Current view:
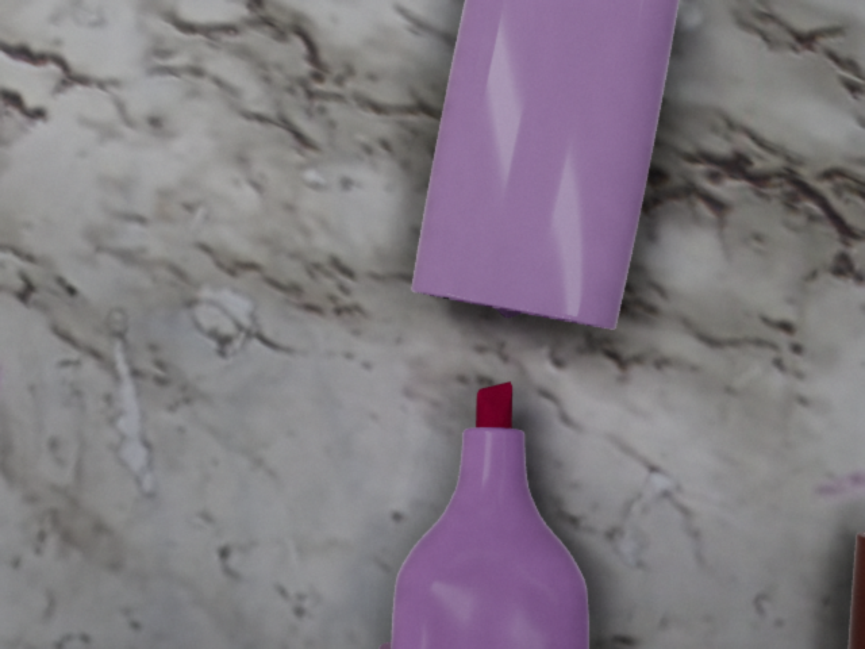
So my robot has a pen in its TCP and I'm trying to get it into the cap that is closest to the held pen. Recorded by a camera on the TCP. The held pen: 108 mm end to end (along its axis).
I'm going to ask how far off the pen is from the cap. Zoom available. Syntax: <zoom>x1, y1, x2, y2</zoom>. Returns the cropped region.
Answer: <zoom>240, 159, 730, 649</zoom>
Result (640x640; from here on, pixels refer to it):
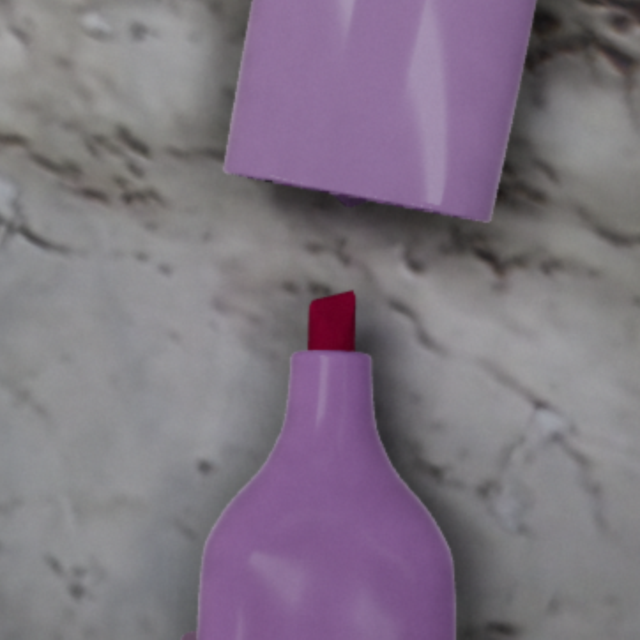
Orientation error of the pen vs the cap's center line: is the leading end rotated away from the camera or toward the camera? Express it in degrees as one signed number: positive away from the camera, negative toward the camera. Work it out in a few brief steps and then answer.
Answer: If it were straight, the pen would be seen about 94° from end-on
It's seen about 82° from end-on
Its rear end leans 94 - 82 = 12° toward the camera, so its leading end points away from the camera
So: 12
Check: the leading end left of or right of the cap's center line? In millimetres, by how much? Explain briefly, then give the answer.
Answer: Leading end at (332, 289), cap at (355, 197)
Gap along the axis ≈ 8.6 mm
Pushed straight in, it lands at (350, 196)
Its miss has a component of 5.4 px left
Scale that way ≈ 11.26 px/mm
Offset = 5.4 / 11.26 = 0.5 mm
So: Left, 0.5 mm
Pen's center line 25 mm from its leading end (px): (326, 577)
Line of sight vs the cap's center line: 90°
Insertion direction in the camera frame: [0.18, -0.98, -0.02]
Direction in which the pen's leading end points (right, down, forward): [0.03, -0.98, 0.20]
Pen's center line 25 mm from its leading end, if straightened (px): (281, 559)
